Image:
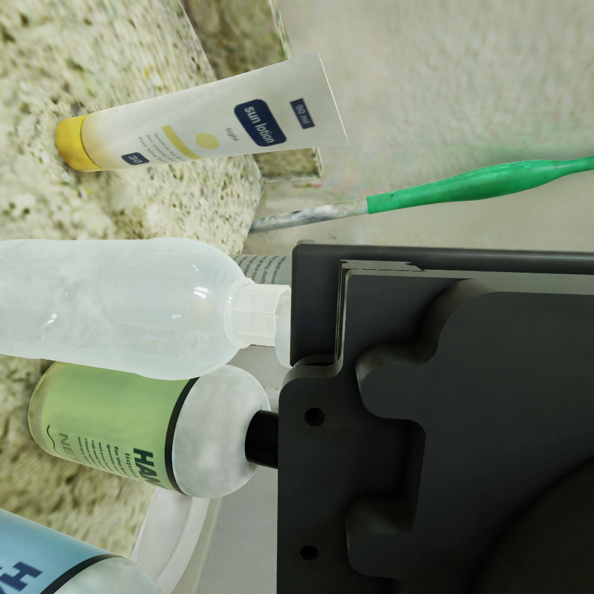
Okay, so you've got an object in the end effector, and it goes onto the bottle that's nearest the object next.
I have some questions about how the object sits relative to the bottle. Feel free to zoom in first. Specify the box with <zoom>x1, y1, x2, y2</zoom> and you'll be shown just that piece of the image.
<zoom>220, 240, 380, 400</zoom>
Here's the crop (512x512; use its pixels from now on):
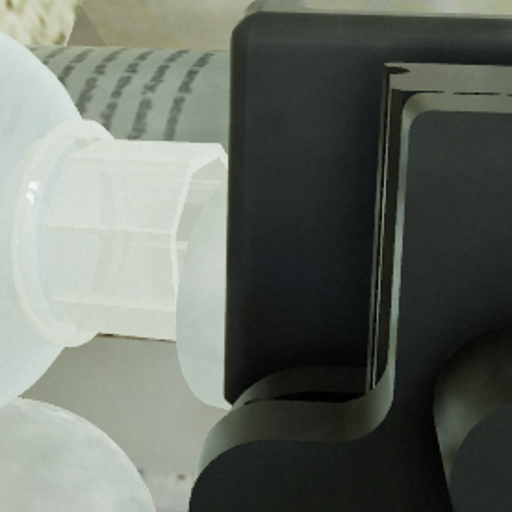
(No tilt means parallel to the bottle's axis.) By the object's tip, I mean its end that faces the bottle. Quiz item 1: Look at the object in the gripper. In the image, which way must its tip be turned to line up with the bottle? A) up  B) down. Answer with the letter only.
B
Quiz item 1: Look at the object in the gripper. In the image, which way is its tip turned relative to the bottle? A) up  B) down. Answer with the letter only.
A
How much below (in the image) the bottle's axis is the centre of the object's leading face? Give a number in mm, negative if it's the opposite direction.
4.4
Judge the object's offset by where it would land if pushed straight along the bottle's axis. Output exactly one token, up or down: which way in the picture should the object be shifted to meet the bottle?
up
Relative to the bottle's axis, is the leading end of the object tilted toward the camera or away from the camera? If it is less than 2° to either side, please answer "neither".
Away
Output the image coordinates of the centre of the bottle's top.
[211, 242]
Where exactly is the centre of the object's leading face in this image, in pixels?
[241, 282]
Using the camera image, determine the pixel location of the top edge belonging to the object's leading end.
[262, 159]
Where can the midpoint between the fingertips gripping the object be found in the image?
[328, 258]
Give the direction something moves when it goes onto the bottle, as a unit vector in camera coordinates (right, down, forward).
[-0.93, -0.05, 0.36]
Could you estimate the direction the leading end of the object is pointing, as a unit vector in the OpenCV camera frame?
[-0.87, -0.14, 0.47]
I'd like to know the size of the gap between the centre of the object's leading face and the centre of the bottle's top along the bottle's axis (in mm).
4.4 mm
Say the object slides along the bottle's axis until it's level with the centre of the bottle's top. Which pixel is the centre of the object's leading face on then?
[206, 279]
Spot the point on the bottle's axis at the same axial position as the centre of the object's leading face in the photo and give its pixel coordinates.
[246, 244]
